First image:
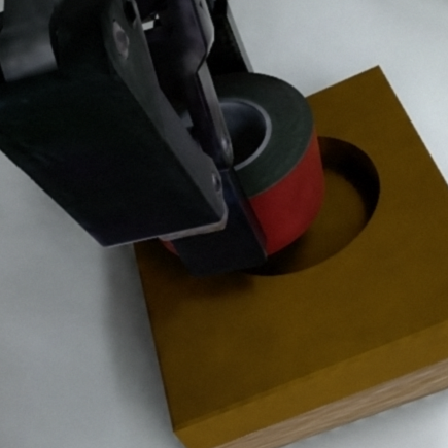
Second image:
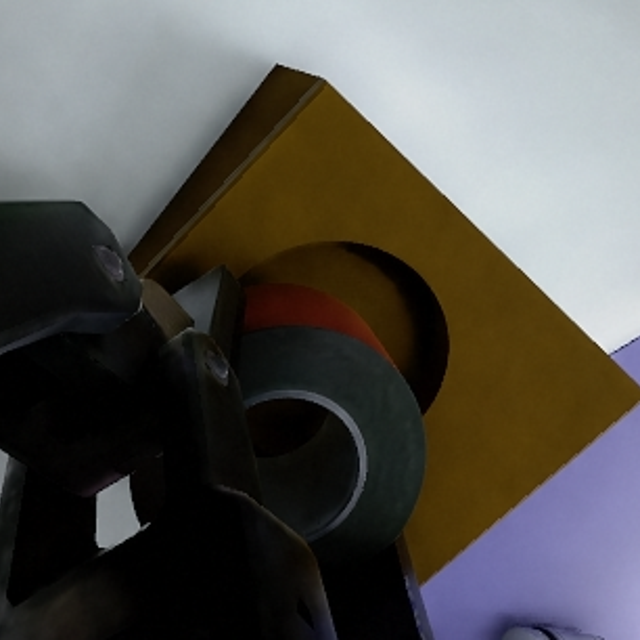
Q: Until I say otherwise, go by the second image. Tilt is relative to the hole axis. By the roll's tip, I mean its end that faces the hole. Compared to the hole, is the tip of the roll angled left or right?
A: Left.

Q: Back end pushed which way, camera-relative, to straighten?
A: Away from the camera.

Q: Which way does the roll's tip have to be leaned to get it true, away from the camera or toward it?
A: Toward

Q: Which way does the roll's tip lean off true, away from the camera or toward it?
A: Away

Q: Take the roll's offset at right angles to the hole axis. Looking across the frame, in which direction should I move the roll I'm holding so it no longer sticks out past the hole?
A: To the right.

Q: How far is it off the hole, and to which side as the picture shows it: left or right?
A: 13 mm to the left

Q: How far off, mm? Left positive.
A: 13 mm

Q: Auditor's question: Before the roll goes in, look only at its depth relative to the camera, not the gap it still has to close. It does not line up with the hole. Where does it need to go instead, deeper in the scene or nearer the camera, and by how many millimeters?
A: Nearer the camera, 6 mm

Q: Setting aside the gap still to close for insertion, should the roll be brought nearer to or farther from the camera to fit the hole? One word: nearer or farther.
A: nearer

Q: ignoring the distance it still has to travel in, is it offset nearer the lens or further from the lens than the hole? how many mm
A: further from the lens, 6 mm
